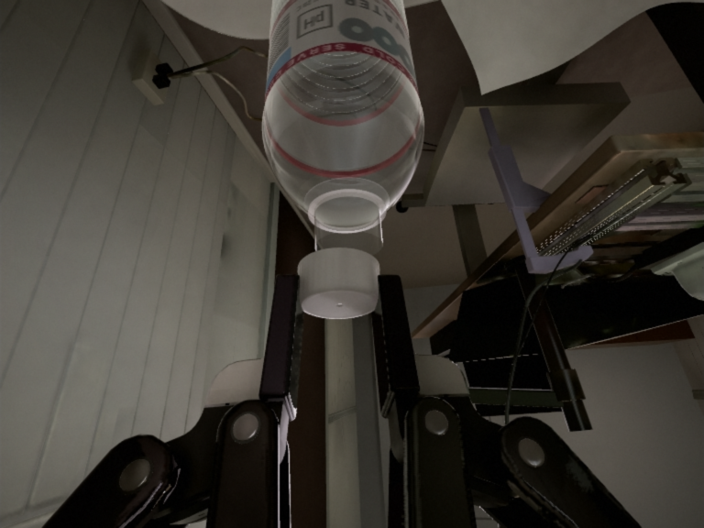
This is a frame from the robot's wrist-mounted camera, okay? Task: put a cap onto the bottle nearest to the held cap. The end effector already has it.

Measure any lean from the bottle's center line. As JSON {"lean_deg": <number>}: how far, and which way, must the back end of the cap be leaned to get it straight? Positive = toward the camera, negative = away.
{"lean_deg": -8}
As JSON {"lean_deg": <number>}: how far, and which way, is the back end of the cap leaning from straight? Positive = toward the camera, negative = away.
{"lean_deg": 8}
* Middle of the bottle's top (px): (347, 215)
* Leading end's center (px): (338, 269)
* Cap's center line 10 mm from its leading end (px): (339, 297)
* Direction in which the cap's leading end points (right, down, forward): [-0.04, -0.87, 0.50]
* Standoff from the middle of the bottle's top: 21 mm
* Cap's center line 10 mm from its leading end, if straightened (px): (339, 298)
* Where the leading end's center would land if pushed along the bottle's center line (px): (337, 215)
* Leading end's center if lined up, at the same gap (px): (349, 269)
